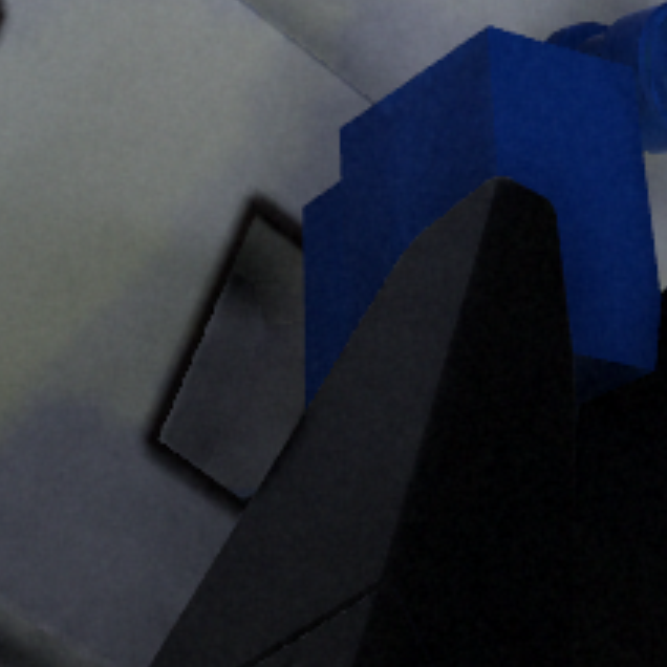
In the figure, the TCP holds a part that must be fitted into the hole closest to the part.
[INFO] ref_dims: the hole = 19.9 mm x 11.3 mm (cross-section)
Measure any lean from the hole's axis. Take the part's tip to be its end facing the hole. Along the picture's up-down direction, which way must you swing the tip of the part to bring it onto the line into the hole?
Upward
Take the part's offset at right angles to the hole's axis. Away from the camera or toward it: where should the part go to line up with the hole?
Away from it
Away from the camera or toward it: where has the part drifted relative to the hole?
Toward it
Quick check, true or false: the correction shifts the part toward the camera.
False
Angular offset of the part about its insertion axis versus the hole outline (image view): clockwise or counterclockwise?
counterclockwise
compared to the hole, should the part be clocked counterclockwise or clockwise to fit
clockwise
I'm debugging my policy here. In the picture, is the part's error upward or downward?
Upward
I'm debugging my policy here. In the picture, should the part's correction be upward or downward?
Downward
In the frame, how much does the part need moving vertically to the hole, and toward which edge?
1.5 mm, toward the bottom edge
